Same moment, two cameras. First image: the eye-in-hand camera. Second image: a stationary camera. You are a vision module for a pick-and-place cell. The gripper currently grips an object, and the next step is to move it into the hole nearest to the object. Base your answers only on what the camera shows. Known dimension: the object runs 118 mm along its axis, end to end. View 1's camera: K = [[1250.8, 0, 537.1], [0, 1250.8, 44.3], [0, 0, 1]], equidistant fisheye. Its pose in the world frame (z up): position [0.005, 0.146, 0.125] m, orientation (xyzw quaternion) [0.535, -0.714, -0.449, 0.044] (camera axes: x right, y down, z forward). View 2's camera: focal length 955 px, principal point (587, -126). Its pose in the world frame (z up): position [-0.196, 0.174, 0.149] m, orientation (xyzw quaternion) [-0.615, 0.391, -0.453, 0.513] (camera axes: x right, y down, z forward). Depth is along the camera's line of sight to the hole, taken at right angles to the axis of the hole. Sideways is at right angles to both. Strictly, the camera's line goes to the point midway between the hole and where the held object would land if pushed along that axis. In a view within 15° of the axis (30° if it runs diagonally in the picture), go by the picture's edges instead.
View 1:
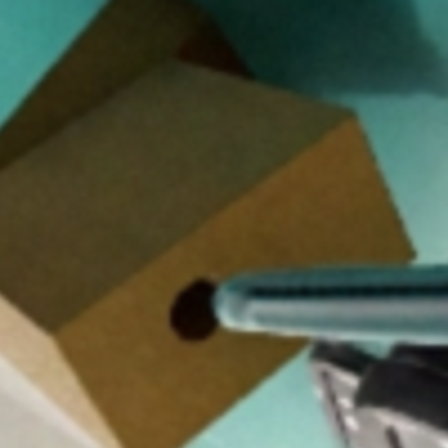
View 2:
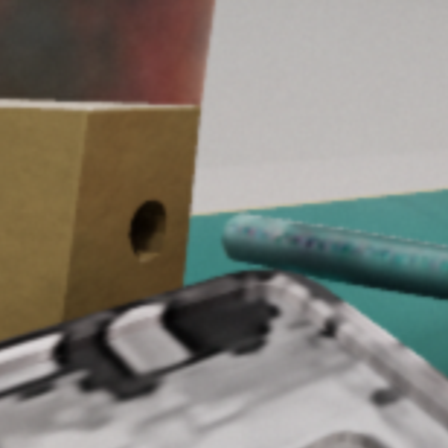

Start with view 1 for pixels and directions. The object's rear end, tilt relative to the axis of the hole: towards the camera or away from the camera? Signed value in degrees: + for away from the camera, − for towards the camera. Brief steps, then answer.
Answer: Leading end at (232, 298)
30 mm back along its center line: (391, 302)
If it were straight, that would be at (396, 385)
The difference has a component of 35.2 px towards the camera
At about 7.84 px/mm, that's 35.2 / 7.84 = 4.5 mm
Its rear end leans asin(4.5 / 30) = 9° that way, so its leading end points away from the camera
Final answer: -9
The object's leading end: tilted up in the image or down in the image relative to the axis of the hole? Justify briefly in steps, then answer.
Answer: Leading end at (232, 298)
30 mm back along its center line: (391, 302)
If it were straight, that would be at (396, 385)
The difference has a component of 70.4 px up in the image
At about 10.56 px/mm, that's 70.4 / 10.56 = 6.7 mm
Its rear end leans asin(6.7 / 30) = 13° that way, so its leading end points down in the image
Final answer: down
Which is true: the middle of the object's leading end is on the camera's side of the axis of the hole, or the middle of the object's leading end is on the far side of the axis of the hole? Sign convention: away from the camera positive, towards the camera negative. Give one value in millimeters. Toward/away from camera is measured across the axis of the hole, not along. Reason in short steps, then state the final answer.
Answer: View 1: leading end at (232, 298), hole at (199, 307)
View 2: leading end at (227, 235), hole at (149, 230)
Let g be the gap along the axis, d the offset away from view 1's camera, and s the offset downward in view 1
s ≈ -2.9 mm
In view 1 it looks 2.6 mm out along the axis: 0.57 g + 0.82 d + 0.01 s = 2.6
In view 2 it looks 10.9 mm out along the axis: 0.77 g - 0.5 d - 0.39 s = 10.9
Solving: g = 10.2 mm, d = -3.9 mm
Final answer: -3.9
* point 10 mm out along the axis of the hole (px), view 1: (242, 332)
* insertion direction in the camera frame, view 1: [-0.70, -0.12, 0.71]
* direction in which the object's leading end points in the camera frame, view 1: [-0.69, 0.15, 0.71]
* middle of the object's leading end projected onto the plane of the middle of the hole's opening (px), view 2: (170, 231)
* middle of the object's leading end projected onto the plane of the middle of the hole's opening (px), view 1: (188, 273)
